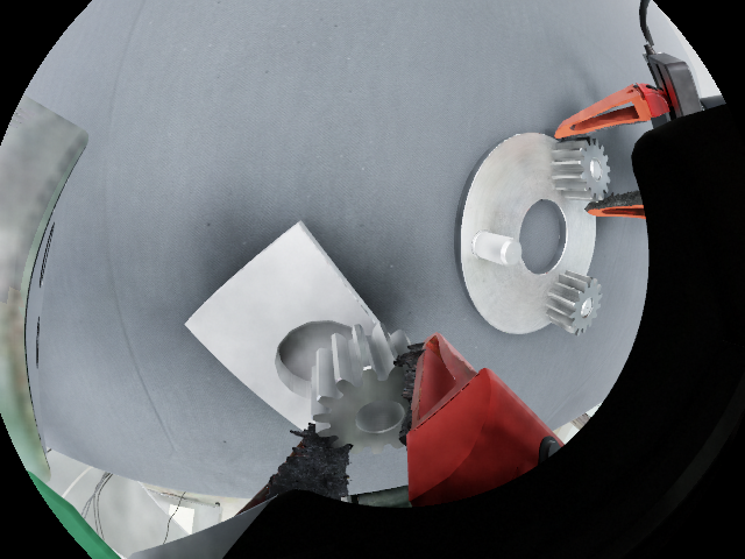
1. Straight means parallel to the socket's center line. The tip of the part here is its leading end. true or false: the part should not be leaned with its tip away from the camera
false

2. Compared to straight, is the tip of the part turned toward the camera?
Yes

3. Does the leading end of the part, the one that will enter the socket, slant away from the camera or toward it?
toward

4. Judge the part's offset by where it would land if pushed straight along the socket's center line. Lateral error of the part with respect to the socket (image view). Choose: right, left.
Right

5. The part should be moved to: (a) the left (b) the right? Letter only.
a

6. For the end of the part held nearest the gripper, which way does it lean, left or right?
left

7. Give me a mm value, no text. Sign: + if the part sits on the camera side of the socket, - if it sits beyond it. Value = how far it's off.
5.1

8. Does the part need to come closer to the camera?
No.
